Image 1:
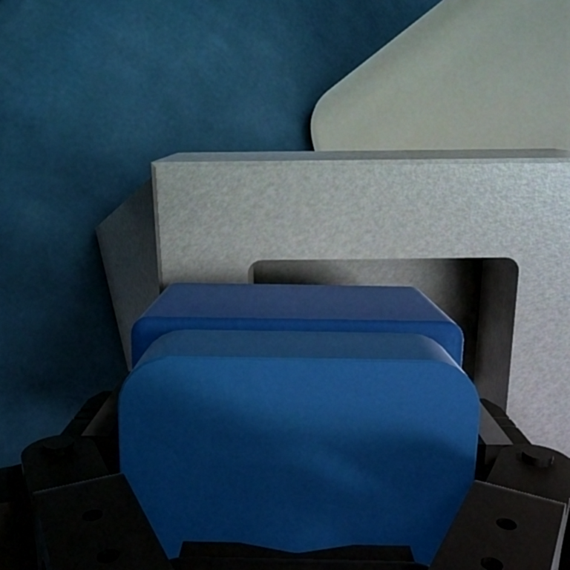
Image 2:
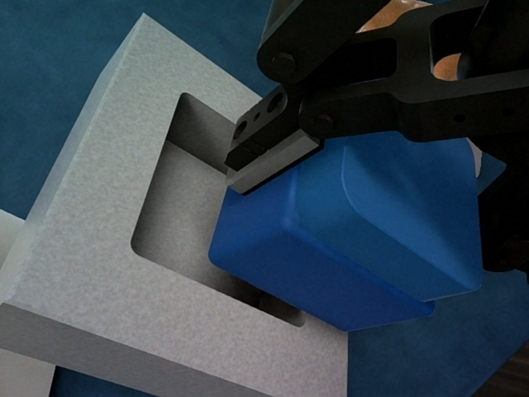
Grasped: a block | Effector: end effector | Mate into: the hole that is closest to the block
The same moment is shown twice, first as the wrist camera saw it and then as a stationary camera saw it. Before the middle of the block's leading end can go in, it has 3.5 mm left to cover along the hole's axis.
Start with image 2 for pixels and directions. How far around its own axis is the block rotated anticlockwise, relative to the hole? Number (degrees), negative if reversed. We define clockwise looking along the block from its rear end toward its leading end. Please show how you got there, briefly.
Across its leading end, its midline runs from [229, 178] to [356, 257]
Matched to the hole, that would run from [228, 180] to [356, 255]
So it's rolled about 2° clockwise
Answer: -2
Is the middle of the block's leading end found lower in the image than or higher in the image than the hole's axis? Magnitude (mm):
Lower, 14.9 mm
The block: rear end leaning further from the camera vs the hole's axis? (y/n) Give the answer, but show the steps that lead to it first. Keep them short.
Leading end at [297, 221]
50 mm back along its center line: [408, 170]
If it were straight, that would be at [408, 161]
The difference has a component of 4.2 px nearer to the camera
At about 1.47 px/mm, that's 4.2 / 1.47 = 2.9 mm
Its rear end leans asin(2.9 / 50) = 3° that way, so its leading end points further from the camera
Answer: No
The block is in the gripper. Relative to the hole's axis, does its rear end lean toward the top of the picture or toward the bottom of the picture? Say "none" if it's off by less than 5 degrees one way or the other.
none
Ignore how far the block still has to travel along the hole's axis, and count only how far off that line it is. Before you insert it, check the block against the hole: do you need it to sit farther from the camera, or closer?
Closer
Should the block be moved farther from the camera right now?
No
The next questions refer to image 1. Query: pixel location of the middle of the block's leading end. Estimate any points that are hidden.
[291, 407]
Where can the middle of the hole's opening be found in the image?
[379, 384]
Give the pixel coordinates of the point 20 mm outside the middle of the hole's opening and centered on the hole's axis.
[392, 420]
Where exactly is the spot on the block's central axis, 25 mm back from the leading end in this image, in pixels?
[293, 450]
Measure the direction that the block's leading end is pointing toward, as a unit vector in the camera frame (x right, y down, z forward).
[-0.01, -0.19, 0.98]
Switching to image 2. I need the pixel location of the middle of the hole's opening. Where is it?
[241, 206]
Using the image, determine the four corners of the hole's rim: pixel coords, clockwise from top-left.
[182, 88], [316, 177], [304, 330], [127, 250]
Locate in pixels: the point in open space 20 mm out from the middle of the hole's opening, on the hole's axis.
[278, 182]
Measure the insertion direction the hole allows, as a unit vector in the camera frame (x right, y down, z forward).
[-0.63, 0.39, 0.67]
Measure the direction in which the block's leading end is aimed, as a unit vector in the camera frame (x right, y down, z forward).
[-0.62, 0.34, 0.71]
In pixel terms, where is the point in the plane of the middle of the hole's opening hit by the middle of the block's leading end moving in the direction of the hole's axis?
[291, 224]
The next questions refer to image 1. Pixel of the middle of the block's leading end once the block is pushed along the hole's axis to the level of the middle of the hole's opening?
[291, 401]
